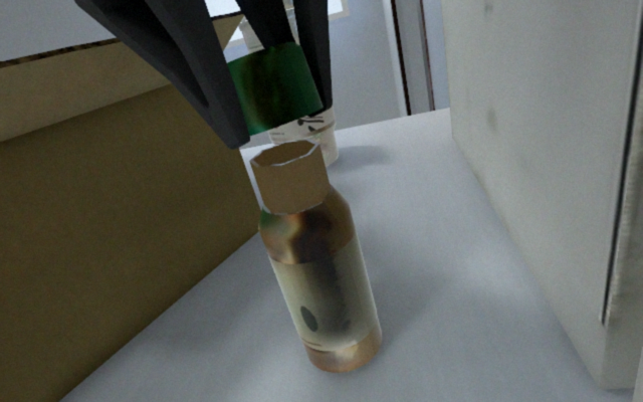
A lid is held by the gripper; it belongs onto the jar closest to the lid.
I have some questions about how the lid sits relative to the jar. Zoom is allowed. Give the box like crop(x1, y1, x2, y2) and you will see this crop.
crop(170, 0, 370, 200)
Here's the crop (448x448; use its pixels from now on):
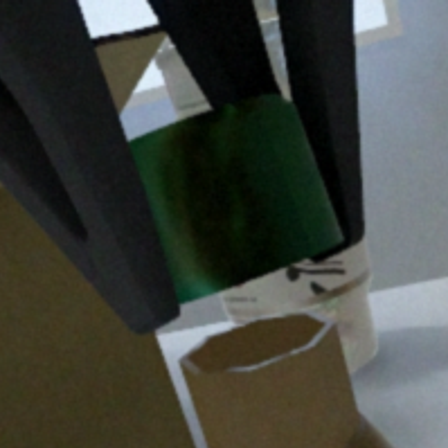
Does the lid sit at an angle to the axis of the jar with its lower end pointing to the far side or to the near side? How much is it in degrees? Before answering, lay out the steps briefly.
If it were straight, the lid would be seen about 77° from end-on
It's seen about 86° from end-on
Its upper end leans 86 - 77 = 9° to the far side, so its lower end points to the near side
Answer: 9° to the near side
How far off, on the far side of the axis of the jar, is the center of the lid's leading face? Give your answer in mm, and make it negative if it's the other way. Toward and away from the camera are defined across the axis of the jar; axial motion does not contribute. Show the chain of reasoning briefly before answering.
Lower end at (247, 274), jar at (255, 340)
Gap along the axis ≈ 11.5 mm
Pushed straight on, it lands at (267, 342)
Its miss has a component of 5.7 px to the near side
Scale that way ≈ 1.79 px/mm
Offset = 5.7 / 1.79 = 3.2 mm
Answer: -3.2
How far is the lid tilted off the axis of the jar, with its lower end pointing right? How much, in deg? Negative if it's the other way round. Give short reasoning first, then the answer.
Lower end at (247, 274)
20 mm back along its center line: (198, 146)
If it were straight, that would be at (208, 143)
The difference has a component of 10.1 px left
At about 6.75 px/mm, that's 10.1 / 6.75 = 1.5 mm
Its upper end leans asin(1.5 / 20) = 4° that way, so its lower end points right
Answer: 4
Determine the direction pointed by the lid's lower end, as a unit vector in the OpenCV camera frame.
[0.33, 0.90, 0.28]
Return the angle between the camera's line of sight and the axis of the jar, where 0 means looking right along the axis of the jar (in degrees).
73
